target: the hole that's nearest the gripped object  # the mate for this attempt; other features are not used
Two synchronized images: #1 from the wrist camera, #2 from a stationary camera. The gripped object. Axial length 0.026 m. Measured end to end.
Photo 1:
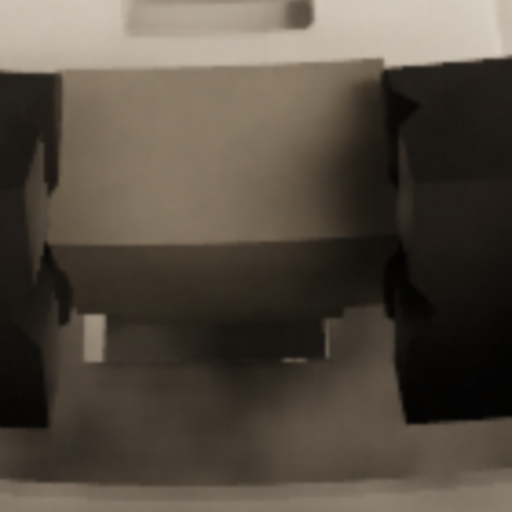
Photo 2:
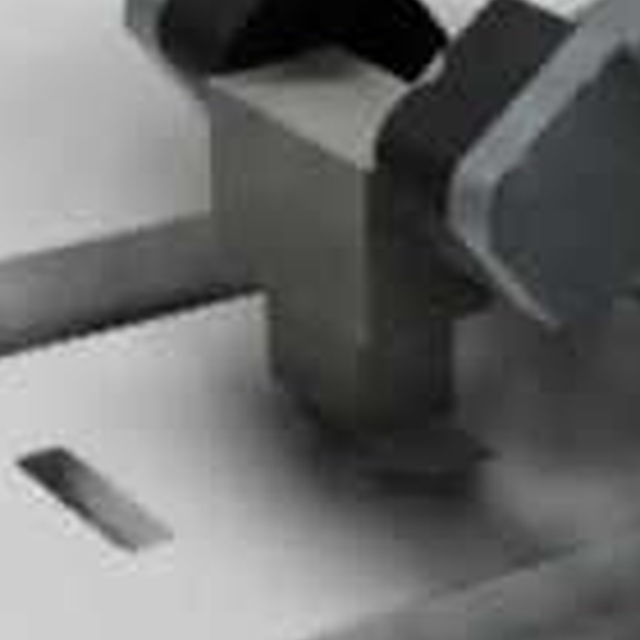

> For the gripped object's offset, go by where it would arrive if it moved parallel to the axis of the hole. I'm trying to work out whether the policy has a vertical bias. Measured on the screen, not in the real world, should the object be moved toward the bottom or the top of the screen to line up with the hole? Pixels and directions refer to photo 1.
Bottom
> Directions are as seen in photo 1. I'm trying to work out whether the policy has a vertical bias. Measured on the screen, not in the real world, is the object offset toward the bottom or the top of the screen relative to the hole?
Top
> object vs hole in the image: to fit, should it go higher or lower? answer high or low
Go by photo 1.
low
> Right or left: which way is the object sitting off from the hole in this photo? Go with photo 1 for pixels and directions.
right
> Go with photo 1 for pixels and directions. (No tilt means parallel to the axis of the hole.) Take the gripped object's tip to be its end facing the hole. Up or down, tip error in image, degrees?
Down 4.2°
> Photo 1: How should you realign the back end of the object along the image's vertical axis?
Tilt it down
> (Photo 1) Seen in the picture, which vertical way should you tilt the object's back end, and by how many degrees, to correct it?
Down, 4.2°
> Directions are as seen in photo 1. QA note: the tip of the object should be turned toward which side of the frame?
Right
